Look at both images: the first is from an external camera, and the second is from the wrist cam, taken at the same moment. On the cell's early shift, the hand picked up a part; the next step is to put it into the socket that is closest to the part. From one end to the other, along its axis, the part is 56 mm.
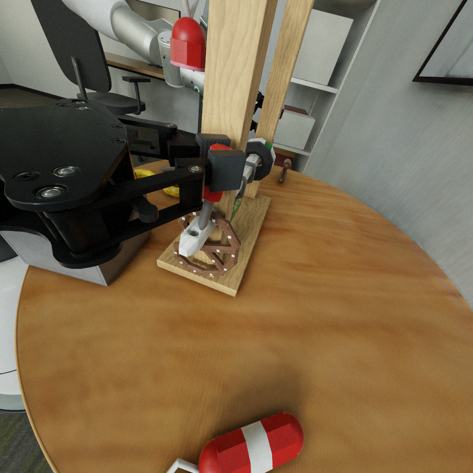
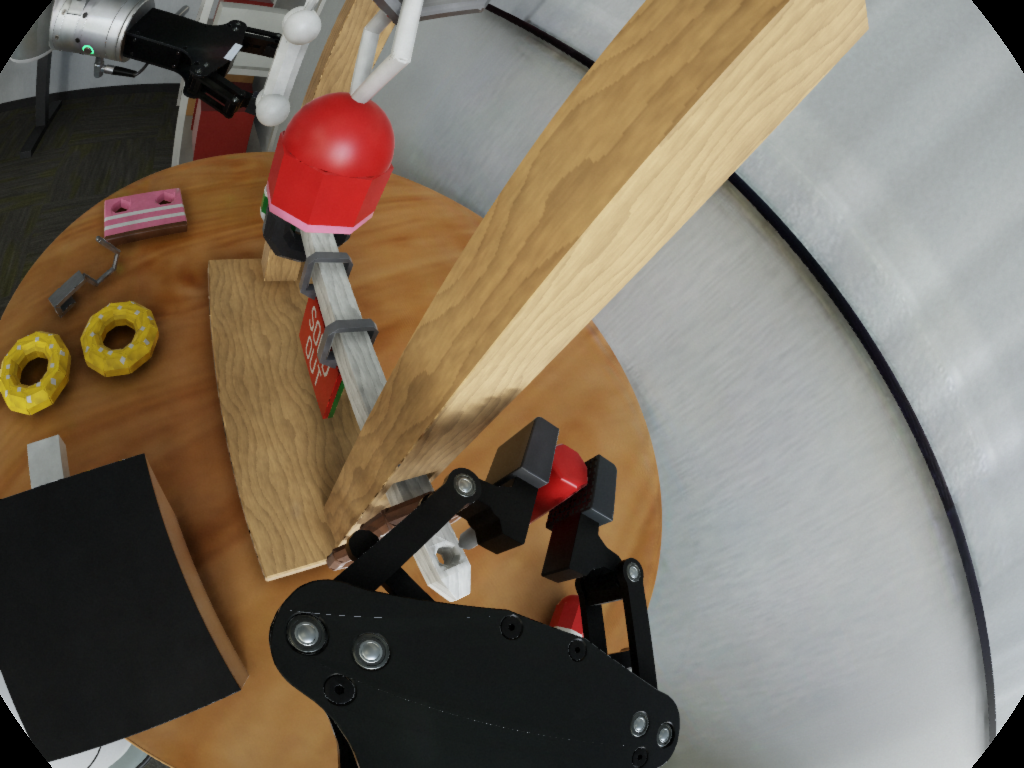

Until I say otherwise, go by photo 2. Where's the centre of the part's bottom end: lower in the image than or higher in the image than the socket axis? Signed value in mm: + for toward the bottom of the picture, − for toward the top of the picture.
-3.2

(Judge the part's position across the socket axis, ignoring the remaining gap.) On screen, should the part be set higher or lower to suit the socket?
lower

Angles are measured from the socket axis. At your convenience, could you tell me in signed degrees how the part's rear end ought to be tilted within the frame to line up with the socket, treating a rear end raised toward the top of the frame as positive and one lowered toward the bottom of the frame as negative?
-7°

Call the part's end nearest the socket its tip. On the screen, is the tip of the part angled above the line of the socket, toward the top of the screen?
No

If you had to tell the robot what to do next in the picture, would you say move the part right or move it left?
I'd say move it left.

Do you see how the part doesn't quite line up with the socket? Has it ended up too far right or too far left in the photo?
It's ended up too far right.

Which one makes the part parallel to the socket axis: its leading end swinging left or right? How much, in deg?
right, 4 degrees

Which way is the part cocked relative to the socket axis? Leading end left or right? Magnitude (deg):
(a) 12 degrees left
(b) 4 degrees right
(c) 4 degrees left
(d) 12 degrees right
c
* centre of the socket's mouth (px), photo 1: [194, 231]
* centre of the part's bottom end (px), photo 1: [201, 229]
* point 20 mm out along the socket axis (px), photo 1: [195, 208]
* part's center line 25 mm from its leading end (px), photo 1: [209, 199]
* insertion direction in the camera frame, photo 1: [-0.19, 0.73, 0.66]
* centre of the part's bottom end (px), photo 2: [461, 545]
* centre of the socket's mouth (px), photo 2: [447, 554]
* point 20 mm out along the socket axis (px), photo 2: [473, 539]
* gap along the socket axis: 3.5 mm
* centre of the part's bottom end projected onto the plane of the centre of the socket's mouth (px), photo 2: [457, 547]
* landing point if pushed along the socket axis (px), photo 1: [200, 233]

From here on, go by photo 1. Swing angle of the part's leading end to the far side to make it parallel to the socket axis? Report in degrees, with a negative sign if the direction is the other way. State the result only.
0

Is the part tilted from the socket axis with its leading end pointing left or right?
left

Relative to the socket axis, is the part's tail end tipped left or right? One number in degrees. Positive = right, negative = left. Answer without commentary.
+8
